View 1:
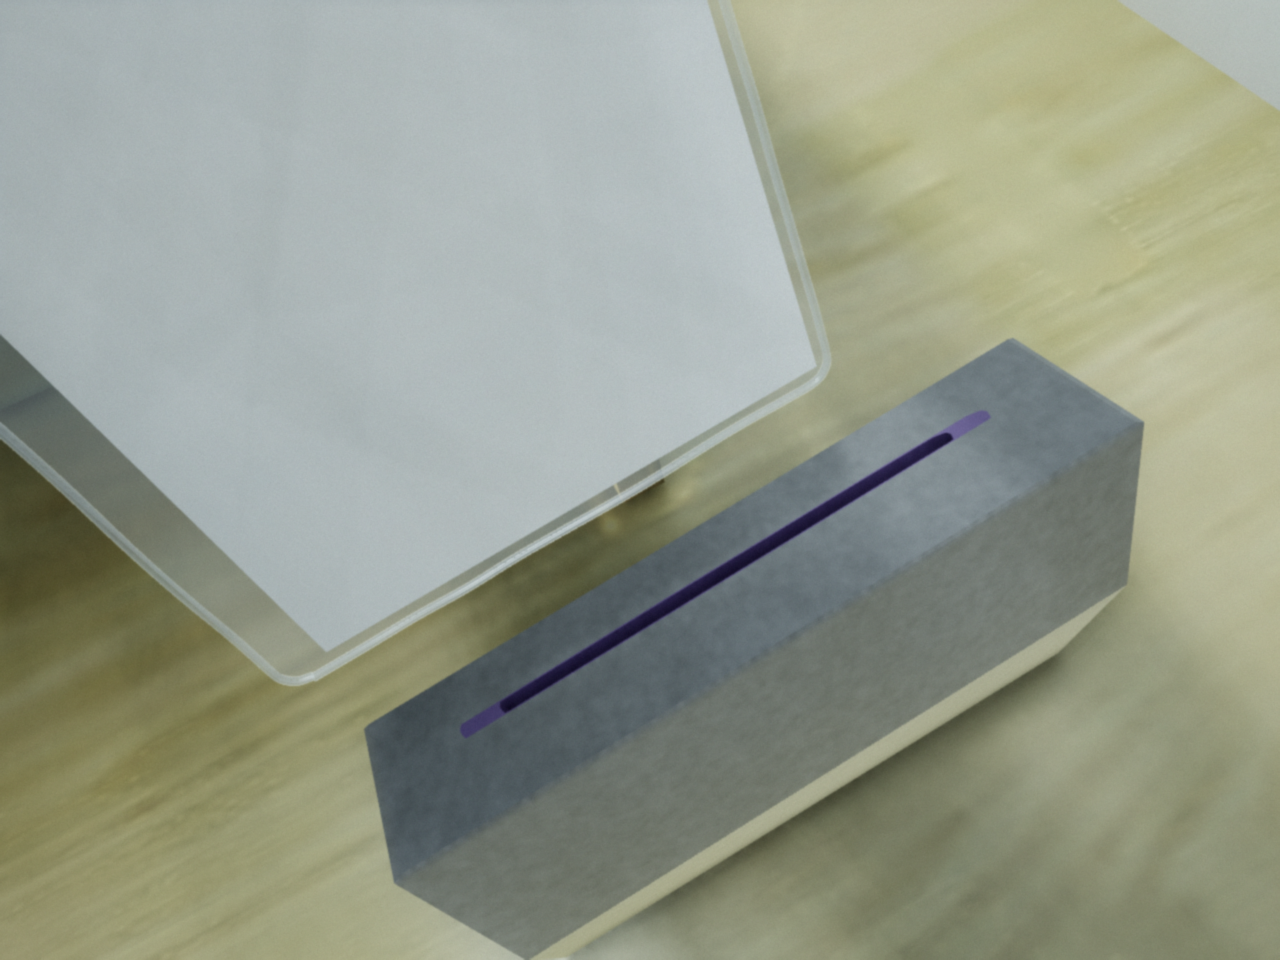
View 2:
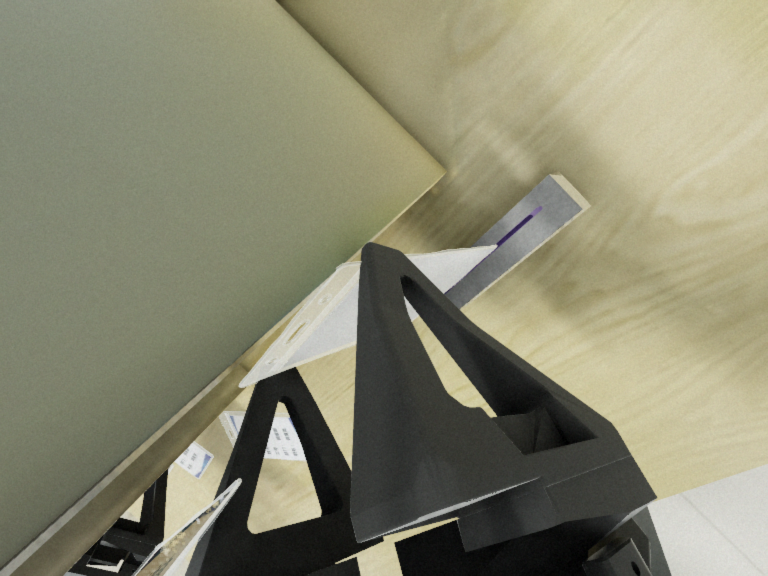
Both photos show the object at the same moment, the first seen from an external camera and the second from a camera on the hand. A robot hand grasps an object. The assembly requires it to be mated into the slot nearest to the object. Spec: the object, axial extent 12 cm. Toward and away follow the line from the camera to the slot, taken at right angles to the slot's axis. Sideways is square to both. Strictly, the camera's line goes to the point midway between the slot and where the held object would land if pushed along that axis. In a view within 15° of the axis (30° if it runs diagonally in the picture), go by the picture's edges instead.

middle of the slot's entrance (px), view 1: [729, 568]
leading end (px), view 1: [572, 531]
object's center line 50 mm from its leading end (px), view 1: [322, 137]
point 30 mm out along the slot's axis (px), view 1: [663, 426]
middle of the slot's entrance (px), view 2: [482, 259]
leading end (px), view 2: [450, 287]
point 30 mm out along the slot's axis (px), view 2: [463, 267]
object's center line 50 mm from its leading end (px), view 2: [400, 302]
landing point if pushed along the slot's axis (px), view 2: [467, 278]
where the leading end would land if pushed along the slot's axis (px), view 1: [644, 641]

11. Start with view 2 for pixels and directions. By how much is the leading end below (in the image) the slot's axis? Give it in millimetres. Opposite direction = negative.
6.8

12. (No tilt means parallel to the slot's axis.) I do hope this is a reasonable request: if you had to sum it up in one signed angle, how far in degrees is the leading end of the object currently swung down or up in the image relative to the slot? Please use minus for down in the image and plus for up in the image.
-5.6°

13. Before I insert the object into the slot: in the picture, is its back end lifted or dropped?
Lifted

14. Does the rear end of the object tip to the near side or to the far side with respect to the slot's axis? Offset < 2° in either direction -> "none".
none

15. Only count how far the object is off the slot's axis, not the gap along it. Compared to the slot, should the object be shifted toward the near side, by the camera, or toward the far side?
Toward the near side, 14.6 mm.

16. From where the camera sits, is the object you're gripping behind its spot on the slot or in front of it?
Behind

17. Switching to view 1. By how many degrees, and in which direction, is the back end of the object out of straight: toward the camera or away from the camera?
5.7°, away from the camera

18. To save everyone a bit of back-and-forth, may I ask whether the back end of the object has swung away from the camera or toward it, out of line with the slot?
Away
